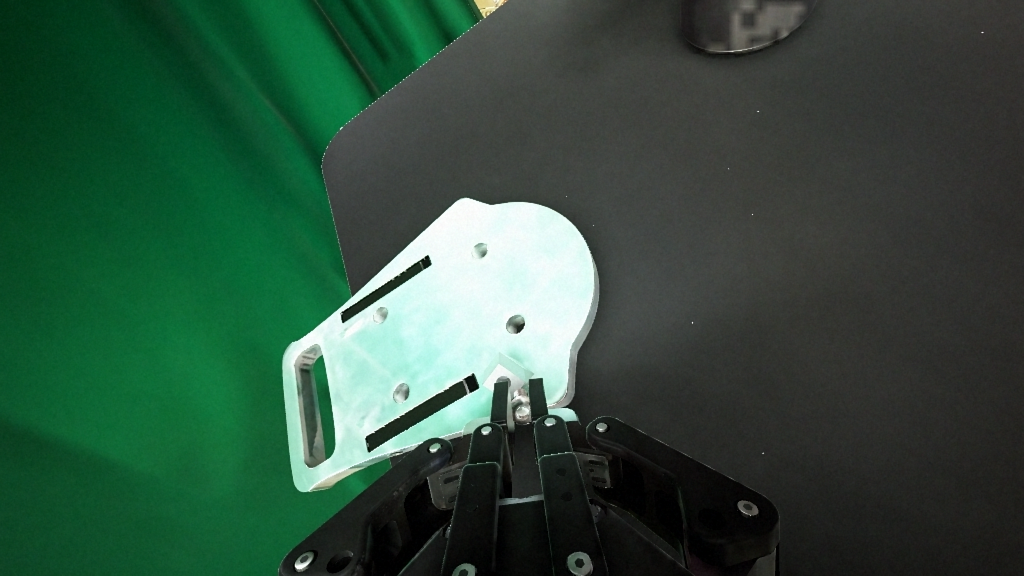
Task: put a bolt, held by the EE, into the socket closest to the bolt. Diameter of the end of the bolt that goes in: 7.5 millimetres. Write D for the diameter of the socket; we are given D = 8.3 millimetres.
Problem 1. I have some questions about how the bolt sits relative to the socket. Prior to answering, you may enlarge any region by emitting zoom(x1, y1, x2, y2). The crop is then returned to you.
zoom(480, 360, 580, 460)
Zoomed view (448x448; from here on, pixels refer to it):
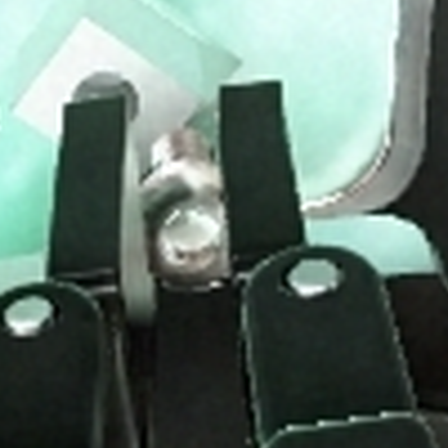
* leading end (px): (183, 158)
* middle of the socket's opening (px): (104, 103)
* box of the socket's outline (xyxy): [70, 71, 139, 136]
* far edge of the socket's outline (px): (107, 136)
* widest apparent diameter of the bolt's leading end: 62 px
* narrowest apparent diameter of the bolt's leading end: 61 px
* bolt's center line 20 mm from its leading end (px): (189, 225)
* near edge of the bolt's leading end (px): (181, 127)
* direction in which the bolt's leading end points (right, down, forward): [-0.01, -0.07, 1.00]
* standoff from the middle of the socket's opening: 0.7 mm
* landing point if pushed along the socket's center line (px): (183, 155)
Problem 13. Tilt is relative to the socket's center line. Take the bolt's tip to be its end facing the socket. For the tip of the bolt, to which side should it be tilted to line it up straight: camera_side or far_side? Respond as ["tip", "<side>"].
["tip", "camera_side"]
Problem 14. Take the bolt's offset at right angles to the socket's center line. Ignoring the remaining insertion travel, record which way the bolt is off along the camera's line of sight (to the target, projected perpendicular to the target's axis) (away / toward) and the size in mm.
Away, 7.4 mm
